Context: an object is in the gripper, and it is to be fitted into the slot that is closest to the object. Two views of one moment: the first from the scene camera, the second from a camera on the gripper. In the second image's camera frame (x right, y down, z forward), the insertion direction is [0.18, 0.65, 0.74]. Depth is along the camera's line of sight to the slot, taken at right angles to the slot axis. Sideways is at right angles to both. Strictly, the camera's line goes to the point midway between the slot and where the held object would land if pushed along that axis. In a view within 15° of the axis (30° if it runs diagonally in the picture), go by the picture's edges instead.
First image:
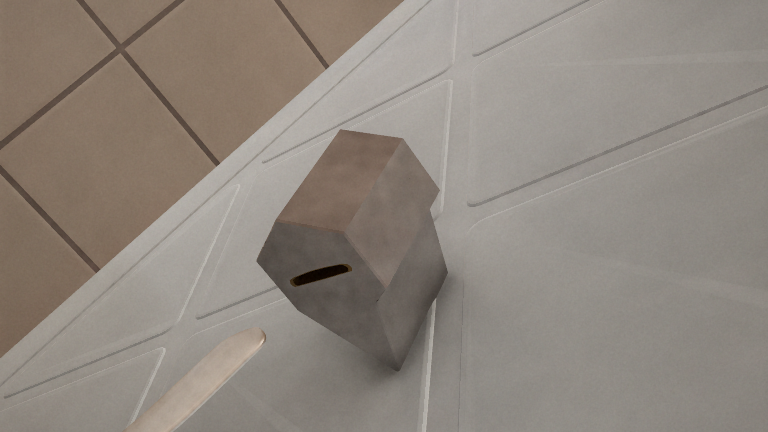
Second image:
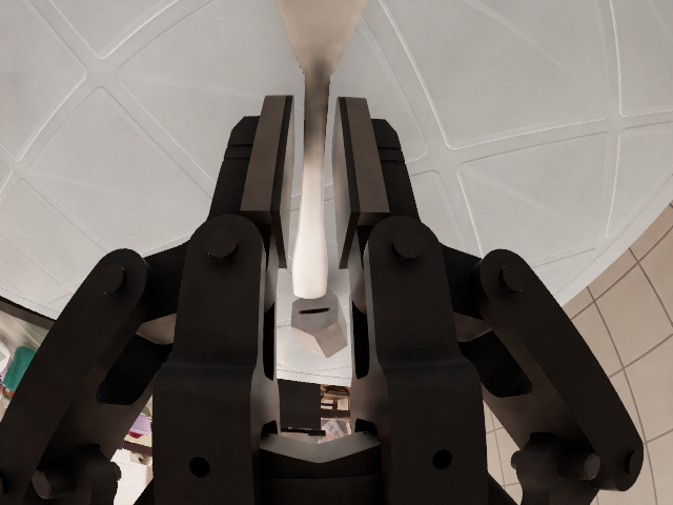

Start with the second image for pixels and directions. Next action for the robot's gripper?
Tilt the object's rear end 9 degrees left and 14 degrees to the far side, pivoting on its leading end. Shift the object 1 mm left and 5 mm to the far side. Then slide it straight in.

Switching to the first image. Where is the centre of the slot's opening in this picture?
[319, 274]

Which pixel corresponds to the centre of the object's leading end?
[258, 329]

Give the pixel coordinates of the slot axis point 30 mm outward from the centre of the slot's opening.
[257, 373]

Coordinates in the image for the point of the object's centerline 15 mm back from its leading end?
[206, 375]

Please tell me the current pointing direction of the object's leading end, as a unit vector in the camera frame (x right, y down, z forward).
[0.62, -0.55, 0.56]

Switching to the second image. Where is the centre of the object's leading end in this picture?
[309, 297]

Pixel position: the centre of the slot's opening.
[314, 311]

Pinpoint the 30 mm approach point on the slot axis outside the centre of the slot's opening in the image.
[300, 282]

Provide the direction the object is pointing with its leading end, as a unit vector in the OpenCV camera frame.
[-0.07, 0.55, 0.84]

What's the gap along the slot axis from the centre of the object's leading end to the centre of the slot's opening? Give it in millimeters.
21 mm

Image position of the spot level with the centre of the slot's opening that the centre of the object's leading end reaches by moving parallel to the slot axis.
[318, 316]

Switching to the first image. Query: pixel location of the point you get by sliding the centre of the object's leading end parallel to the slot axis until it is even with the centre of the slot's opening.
[300, 264]

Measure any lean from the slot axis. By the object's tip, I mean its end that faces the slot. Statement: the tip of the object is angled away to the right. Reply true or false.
true

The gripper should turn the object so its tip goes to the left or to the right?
So the tip goes to the left.
